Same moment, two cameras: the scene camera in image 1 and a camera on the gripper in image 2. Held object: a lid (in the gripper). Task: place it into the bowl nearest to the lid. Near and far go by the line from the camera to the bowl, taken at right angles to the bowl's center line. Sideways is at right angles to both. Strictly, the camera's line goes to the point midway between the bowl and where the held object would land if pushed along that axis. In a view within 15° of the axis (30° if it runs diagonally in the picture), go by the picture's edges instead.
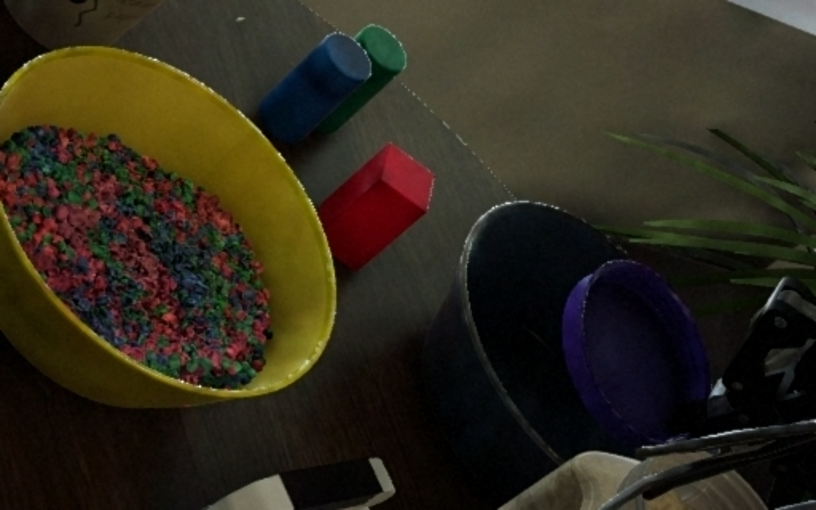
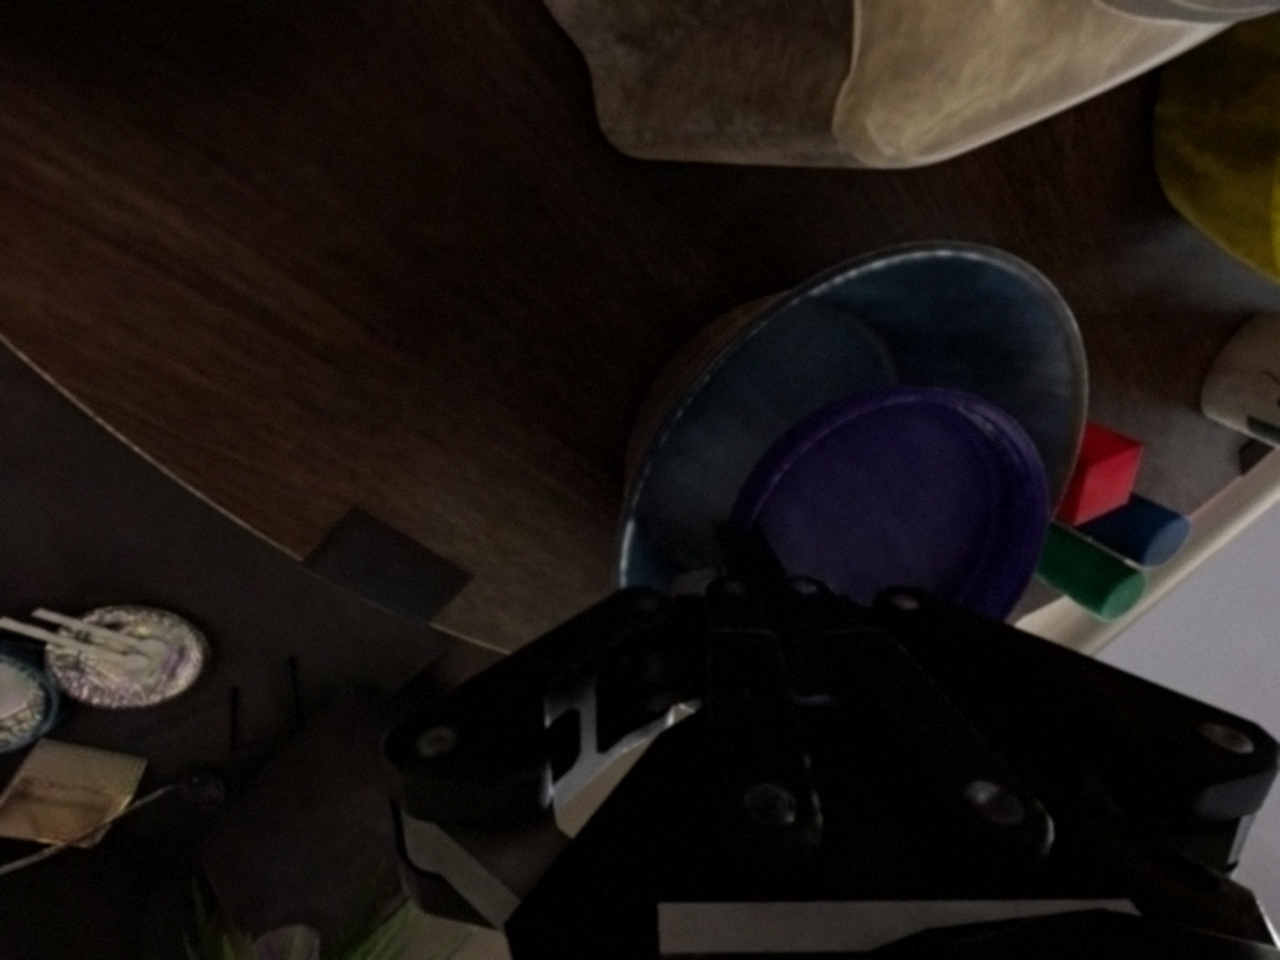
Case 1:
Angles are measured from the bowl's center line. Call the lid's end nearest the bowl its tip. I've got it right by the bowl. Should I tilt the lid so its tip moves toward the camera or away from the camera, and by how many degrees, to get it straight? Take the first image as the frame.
Tip toward the camera, 4.8°
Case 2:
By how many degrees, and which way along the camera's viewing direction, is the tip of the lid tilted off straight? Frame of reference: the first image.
4.8° away from the camera
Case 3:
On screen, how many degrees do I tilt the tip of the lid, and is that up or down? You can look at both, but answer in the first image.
11.2°, down
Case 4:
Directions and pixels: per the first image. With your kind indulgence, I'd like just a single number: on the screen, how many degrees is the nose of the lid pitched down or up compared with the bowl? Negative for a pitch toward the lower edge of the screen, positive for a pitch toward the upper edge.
+11.2°
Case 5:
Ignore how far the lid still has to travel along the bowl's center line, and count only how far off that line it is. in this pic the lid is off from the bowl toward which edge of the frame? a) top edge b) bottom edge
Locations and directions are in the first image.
b
